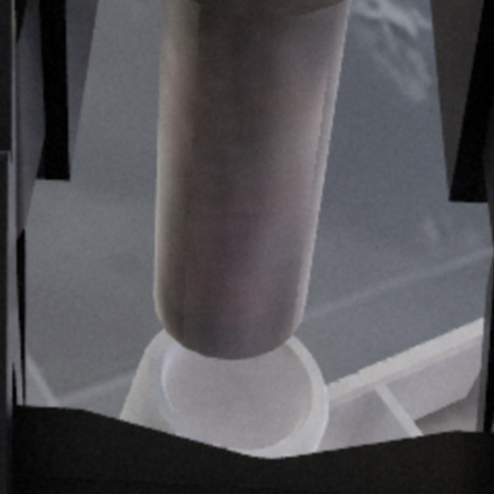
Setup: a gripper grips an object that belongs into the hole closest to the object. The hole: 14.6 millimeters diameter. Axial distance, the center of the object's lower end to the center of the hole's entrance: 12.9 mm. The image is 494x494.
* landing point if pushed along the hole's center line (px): (198, 386)
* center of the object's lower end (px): (228, 311)
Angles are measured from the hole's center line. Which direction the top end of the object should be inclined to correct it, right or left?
It should be inclined to the right.
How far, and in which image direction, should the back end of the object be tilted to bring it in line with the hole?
8° to the right
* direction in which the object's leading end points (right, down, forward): [-0.05, 0.65, 0.76]
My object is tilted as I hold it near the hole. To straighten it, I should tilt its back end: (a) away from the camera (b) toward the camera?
a
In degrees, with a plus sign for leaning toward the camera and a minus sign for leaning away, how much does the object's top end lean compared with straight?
+6°
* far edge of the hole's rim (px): (258, 329)
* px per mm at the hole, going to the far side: 7.8
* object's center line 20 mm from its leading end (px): (243, 181)
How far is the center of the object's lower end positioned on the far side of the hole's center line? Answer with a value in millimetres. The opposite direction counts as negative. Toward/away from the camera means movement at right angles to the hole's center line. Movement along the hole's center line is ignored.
-2
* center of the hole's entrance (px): (237, 383)
